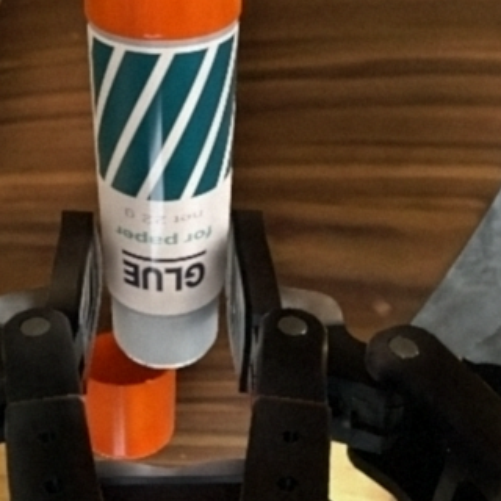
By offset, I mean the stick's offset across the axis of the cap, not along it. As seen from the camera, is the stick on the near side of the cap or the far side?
near
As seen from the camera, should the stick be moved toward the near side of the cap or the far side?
far
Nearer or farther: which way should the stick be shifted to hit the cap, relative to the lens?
Farther
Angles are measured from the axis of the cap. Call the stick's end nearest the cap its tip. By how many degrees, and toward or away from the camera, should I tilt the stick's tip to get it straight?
13 degrees, toward the camera.
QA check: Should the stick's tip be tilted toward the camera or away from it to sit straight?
The tip should be tilted 13° toward the camera.
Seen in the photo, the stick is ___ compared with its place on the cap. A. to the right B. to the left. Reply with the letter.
A
